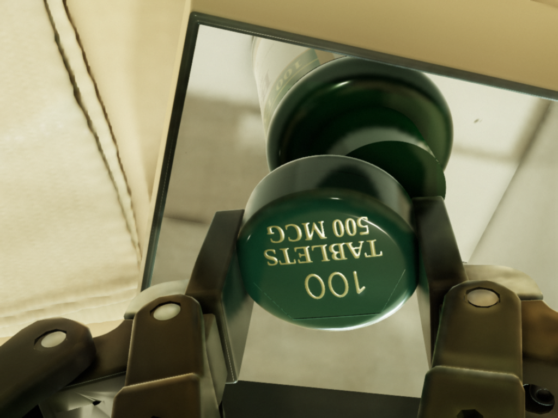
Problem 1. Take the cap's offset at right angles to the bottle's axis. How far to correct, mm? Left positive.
-13.4 mm

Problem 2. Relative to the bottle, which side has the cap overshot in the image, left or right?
Left

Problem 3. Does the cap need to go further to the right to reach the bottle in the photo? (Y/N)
Y

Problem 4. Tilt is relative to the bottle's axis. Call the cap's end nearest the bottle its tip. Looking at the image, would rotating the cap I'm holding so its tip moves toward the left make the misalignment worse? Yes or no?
No

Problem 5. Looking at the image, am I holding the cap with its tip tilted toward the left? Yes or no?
No
